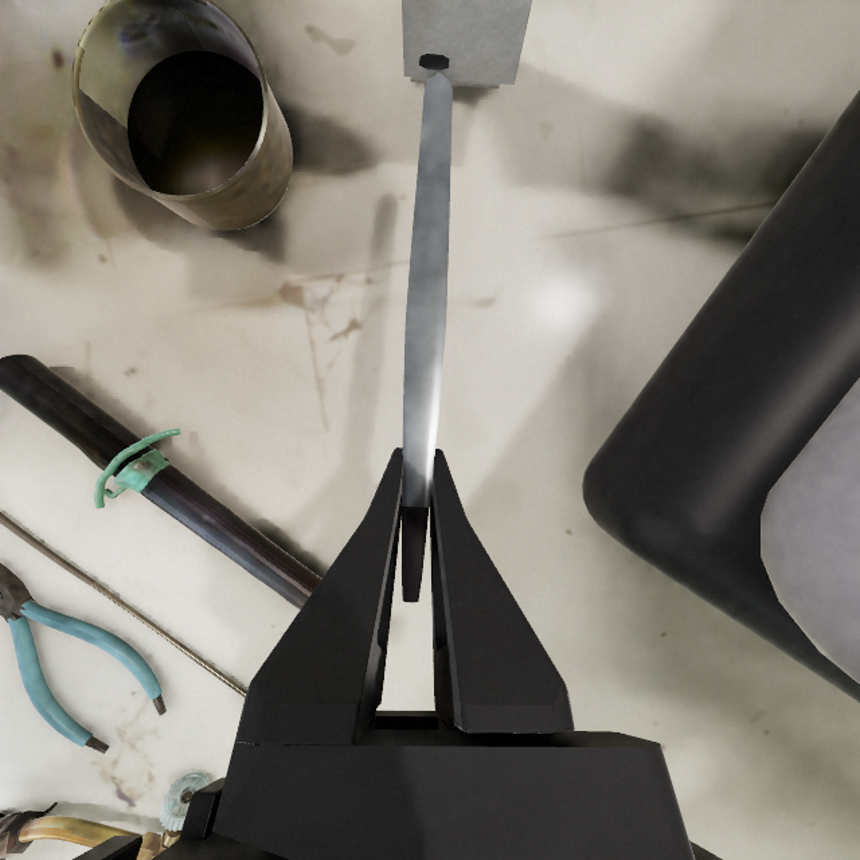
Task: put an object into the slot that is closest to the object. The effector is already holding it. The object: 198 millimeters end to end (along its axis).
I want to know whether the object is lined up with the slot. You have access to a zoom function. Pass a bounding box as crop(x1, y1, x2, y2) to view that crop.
crop(320, 20, 510, 210)
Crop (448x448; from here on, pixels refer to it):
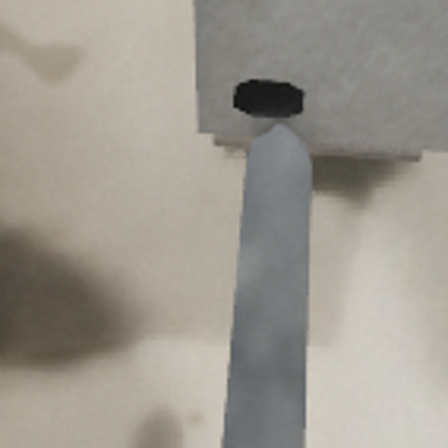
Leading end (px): (280, 138)
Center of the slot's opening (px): (268, 99)
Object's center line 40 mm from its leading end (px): (268, 355)
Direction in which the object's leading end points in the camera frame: [0.05, -0.99, 0.09]
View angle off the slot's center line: 24 deg
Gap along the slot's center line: 16 mm
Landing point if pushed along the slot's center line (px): (283, 81)
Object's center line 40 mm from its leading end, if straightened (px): (272, 302)
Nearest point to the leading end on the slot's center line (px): (265, 156)
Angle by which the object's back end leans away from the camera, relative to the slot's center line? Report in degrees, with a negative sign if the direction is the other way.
12
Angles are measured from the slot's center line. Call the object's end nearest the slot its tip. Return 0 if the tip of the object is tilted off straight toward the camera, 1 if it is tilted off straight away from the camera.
0
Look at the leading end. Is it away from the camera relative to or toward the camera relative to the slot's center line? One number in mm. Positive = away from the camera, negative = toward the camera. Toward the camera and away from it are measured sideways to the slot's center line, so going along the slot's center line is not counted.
-3
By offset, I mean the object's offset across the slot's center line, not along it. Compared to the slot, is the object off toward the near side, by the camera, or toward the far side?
Toward the near side, 3 mm.
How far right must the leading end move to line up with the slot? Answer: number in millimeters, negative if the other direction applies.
-2
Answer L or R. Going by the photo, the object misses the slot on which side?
R
